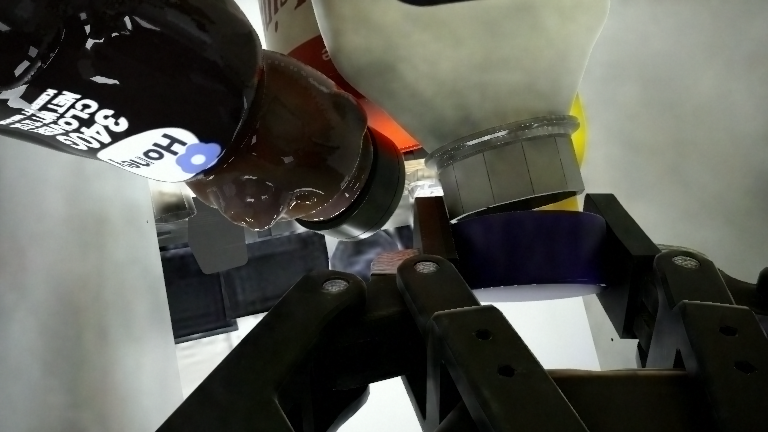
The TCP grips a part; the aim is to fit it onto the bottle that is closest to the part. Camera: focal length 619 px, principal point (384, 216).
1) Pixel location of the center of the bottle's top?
(516, 207)
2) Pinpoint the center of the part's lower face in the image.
(520, 227)
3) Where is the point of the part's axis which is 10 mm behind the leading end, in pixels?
(522, 266)
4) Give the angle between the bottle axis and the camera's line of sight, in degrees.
84
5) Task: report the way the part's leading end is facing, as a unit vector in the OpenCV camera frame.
[-0.02, -0.97, 0.24]
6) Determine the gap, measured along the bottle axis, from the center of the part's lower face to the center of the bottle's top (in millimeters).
5.4
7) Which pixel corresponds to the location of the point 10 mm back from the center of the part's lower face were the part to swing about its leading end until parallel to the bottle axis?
(529, 266)
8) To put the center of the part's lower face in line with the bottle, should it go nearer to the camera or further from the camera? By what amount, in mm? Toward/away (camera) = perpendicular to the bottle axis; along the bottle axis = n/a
Unclear from this view: probably between 6.0 mm nearer and 6.0 mm further. I'd look again from closer, or from another side.
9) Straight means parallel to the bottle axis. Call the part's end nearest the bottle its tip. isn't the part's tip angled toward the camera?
no
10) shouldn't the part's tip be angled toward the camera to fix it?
yes
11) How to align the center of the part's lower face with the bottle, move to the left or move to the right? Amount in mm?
0.2 mm right
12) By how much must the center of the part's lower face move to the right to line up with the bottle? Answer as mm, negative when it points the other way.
+0.2
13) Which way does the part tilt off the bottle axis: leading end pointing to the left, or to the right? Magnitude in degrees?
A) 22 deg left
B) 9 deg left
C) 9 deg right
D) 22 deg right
C
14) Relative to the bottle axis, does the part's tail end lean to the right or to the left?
Left
